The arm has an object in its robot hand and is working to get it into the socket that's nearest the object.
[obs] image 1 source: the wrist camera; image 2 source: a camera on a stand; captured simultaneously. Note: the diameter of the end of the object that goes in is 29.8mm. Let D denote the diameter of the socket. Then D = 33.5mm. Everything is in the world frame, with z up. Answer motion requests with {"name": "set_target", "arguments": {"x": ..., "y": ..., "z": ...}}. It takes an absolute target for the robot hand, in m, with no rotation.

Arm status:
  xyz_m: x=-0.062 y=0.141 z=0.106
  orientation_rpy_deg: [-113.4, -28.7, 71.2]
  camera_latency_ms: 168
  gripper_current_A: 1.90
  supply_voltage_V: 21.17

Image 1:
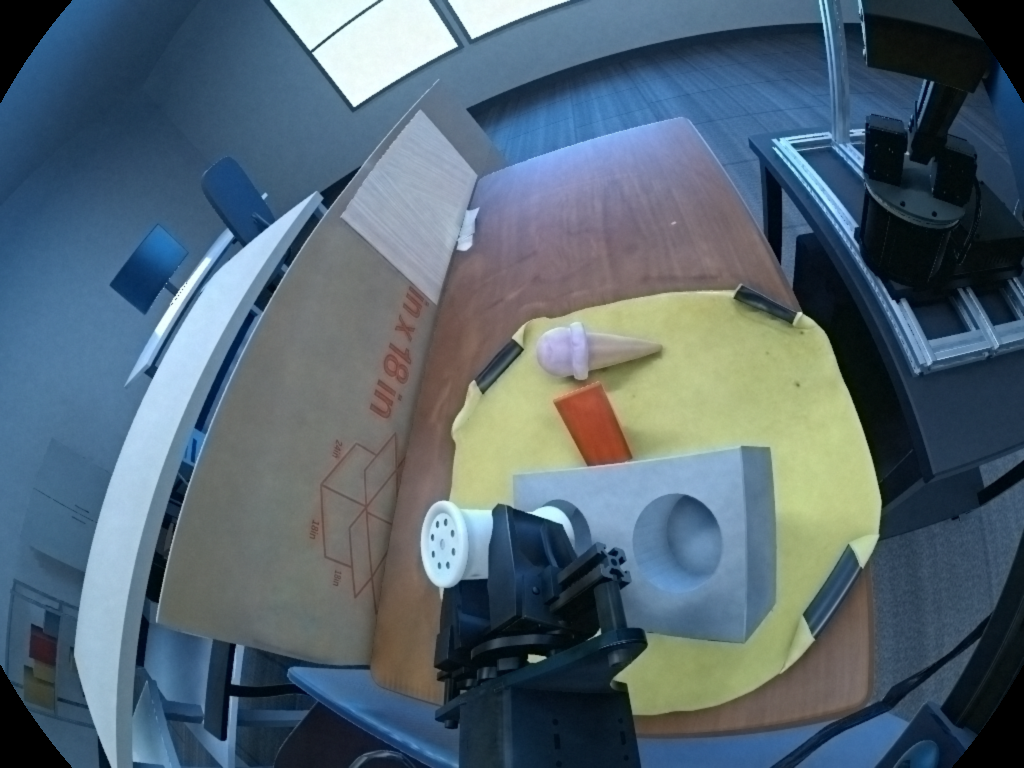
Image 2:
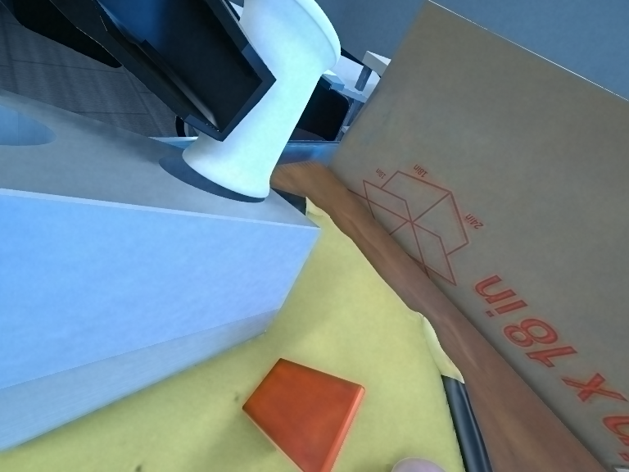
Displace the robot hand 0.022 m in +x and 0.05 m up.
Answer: {"name": "set_target", "arguments": {"x": -0.040, "y": 0.141, "z": 0.156}}
